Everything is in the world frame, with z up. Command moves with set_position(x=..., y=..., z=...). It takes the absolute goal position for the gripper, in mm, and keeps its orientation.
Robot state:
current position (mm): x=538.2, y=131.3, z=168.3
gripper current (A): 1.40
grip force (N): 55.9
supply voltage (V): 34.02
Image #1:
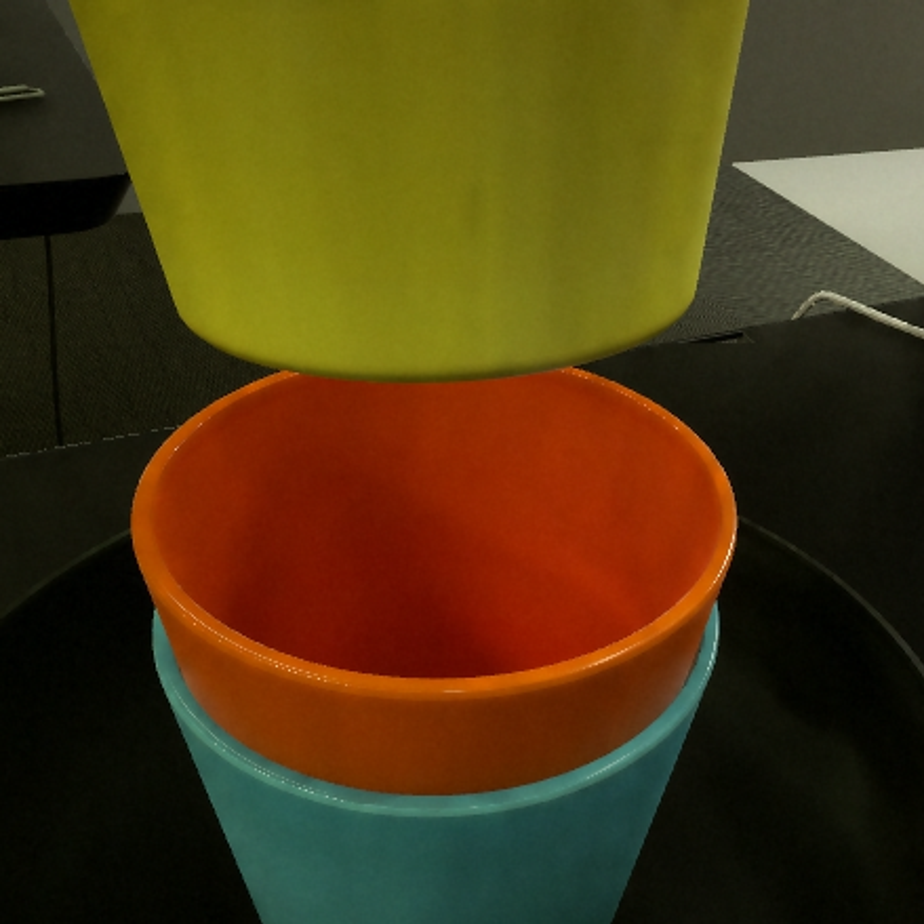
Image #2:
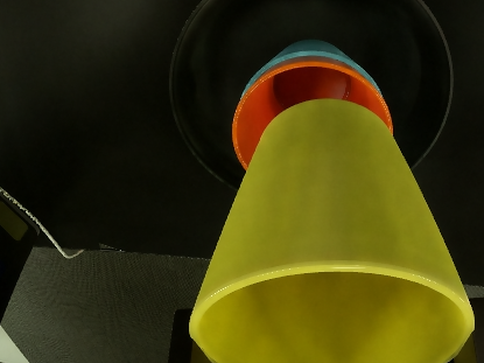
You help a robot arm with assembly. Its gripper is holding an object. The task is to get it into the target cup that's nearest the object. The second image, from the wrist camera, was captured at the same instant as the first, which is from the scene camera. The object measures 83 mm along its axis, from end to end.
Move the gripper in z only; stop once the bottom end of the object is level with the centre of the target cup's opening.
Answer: set_position(x=538.2, y=131.3, z=135.9)
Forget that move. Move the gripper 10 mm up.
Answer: set_position(x=538.2, y=131.3, z=178.3)
